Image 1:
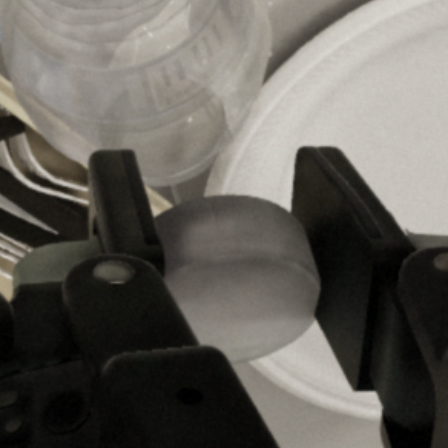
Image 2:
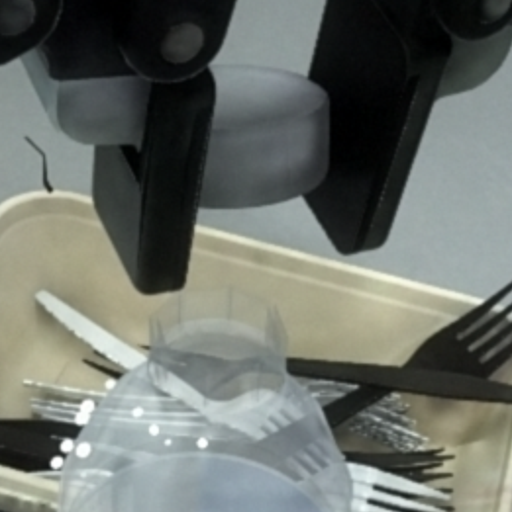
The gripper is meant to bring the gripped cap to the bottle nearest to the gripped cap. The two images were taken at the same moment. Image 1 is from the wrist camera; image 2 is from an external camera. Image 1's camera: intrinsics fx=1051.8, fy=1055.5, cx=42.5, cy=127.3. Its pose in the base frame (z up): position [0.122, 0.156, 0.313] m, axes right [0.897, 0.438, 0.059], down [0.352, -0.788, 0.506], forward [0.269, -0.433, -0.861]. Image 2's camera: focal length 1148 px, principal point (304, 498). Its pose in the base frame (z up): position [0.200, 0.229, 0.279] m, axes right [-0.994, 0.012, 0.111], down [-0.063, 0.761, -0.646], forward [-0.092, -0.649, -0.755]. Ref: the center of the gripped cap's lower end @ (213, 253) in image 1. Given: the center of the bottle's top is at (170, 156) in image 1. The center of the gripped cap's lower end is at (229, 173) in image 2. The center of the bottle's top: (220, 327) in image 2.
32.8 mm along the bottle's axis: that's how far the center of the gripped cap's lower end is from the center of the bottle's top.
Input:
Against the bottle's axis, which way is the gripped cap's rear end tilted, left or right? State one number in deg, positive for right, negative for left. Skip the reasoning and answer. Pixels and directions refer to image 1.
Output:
-4
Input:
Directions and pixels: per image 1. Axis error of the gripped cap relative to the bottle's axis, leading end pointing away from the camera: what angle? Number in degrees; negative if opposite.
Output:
-13
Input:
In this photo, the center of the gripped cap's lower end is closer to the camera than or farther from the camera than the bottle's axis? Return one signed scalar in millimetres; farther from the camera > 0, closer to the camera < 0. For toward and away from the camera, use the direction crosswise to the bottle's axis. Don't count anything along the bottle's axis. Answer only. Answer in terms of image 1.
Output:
-1.6
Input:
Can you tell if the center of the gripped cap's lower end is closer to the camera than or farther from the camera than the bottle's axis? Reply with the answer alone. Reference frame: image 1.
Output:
closer
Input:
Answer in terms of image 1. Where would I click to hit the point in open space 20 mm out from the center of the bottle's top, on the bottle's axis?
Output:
(189, 218)
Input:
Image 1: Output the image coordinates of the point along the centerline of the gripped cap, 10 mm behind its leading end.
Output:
(225, 304)
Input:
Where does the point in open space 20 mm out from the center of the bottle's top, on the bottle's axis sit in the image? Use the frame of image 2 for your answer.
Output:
(227, 232)
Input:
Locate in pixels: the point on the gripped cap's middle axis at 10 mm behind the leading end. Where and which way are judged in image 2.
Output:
(227, 106)
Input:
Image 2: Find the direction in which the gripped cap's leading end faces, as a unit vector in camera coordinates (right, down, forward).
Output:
[0.00, 0.80, 0.60]
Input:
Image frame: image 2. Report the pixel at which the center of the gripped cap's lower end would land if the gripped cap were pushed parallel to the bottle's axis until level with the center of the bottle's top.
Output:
(218, 336)
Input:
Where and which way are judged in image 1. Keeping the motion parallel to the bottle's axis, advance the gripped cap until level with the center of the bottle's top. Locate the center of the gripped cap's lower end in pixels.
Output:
(178, 146)
